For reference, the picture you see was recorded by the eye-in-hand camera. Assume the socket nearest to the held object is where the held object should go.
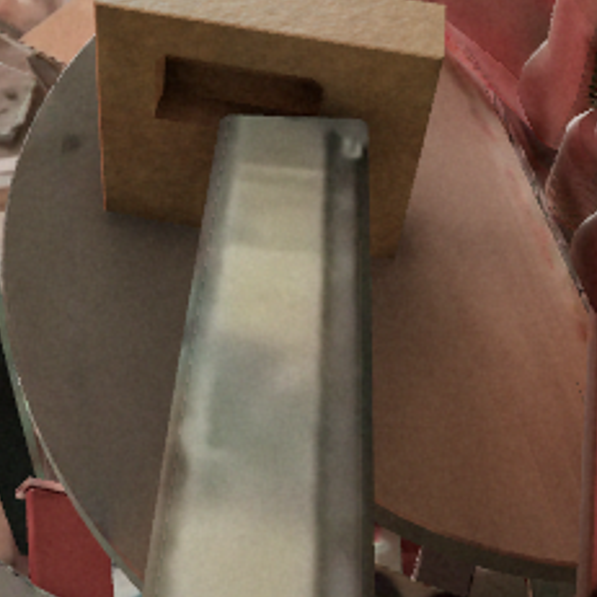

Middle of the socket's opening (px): [236, 100]
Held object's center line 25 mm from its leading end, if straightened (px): [276, 218]
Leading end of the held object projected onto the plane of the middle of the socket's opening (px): [294, 127]
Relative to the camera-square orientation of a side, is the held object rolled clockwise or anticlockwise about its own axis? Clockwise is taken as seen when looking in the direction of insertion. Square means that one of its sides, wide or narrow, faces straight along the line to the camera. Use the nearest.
Clockwise
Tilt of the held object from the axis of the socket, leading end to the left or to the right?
Left
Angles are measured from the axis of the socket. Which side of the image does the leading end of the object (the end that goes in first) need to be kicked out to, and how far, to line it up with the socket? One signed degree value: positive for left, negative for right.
-8°
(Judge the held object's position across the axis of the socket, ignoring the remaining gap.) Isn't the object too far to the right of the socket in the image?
Yes
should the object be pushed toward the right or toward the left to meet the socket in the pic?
toward the left
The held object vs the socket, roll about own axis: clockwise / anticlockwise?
Anticlockwise
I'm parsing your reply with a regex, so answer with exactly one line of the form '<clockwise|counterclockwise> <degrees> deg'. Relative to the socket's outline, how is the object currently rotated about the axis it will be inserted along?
counterclockwise 2 deg
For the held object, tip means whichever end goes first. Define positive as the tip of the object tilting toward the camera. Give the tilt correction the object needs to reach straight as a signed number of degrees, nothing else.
6
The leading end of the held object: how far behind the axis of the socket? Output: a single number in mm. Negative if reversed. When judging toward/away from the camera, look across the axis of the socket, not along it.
+4.5
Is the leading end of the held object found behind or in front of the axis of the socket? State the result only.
Behind
